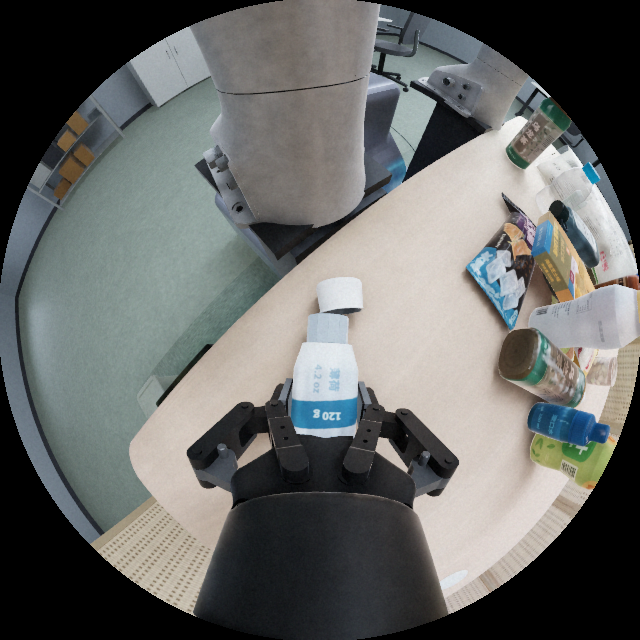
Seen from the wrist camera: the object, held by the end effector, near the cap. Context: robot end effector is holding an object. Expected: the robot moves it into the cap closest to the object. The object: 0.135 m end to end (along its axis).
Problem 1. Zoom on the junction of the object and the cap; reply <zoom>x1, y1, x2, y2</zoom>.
<zoom>210, 280, 390, 460</zoom>
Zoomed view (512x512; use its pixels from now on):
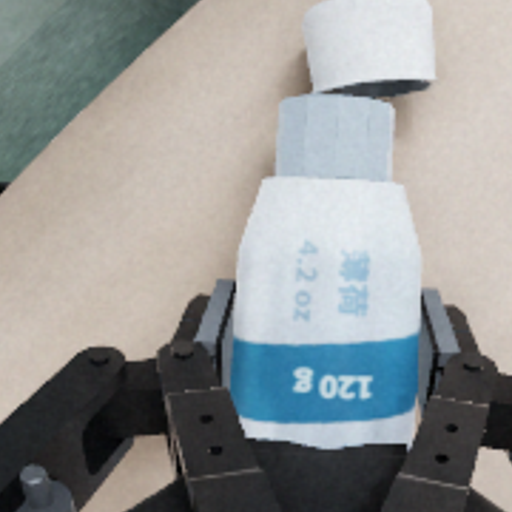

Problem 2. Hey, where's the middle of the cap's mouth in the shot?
(375, 90)

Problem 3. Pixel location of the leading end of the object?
(336, 105)

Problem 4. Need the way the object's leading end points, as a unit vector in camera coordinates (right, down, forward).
[0.05, -0.98, 0.17]

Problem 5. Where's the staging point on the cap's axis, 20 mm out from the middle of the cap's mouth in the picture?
(381, 157)

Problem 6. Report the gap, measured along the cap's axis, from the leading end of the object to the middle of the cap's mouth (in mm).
4.6 mm

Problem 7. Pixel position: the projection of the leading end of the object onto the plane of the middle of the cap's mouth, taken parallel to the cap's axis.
(335, 89)

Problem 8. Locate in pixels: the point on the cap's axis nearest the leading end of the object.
(376, 105)

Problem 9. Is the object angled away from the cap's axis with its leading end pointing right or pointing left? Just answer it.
right

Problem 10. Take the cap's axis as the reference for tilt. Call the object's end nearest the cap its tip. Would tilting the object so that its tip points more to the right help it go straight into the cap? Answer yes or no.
no

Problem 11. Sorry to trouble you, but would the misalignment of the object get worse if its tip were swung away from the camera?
Yes

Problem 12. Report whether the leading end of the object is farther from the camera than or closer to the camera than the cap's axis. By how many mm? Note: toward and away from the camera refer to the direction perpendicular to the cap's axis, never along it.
Unclear from this view: somewhere between 27.0 mm closer and 3.0 mm closer. I'd look again from closer, or from another side.
